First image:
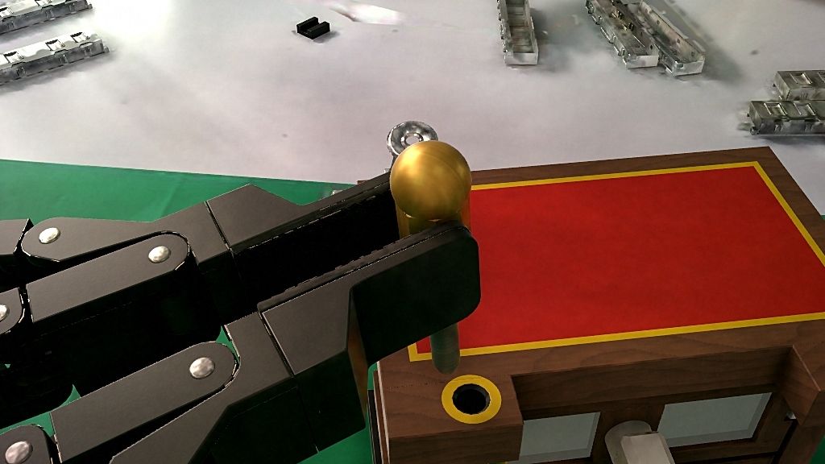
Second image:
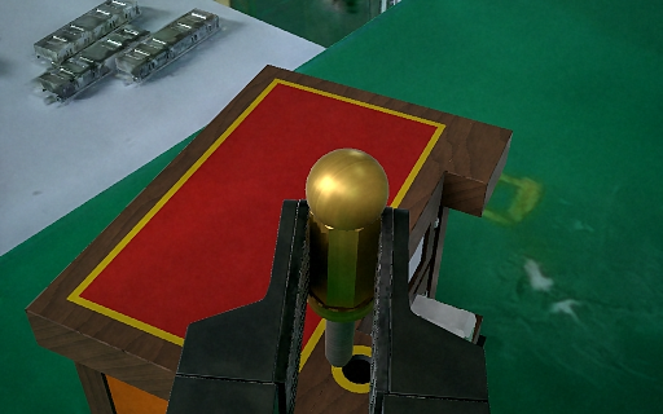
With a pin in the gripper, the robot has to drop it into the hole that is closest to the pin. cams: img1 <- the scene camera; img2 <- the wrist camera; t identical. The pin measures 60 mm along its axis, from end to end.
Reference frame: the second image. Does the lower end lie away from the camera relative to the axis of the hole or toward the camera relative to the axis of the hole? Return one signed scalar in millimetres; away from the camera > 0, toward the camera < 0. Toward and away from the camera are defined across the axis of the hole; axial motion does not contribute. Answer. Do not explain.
-3.5

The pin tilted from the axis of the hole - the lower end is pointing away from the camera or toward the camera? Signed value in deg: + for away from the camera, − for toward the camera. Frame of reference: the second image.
+5

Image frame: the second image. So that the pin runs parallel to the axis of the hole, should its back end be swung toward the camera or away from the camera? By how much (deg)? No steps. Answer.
away, 5 degrees
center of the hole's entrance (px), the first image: (471, 398)
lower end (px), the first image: (446, 367)
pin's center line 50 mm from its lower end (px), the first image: (431, 194)
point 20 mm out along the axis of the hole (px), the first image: (475, 338)
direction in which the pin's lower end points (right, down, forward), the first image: [0.08, 0.71, 0.70]
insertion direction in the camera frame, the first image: [0.01, 0.74, 0.67]
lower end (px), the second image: (338, 359)
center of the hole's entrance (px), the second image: (360, 368)
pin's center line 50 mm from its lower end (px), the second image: (346, 202)
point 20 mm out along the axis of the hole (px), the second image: (364, 311)
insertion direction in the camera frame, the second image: [-0.02, 0.74, 0.67]
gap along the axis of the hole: 7.4 mm
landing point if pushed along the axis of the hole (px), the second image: (337, 379)
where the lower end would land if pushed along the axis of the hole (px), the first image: (446, 388)

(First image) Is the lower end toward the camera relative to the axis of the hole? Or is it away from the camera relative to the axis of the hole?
away
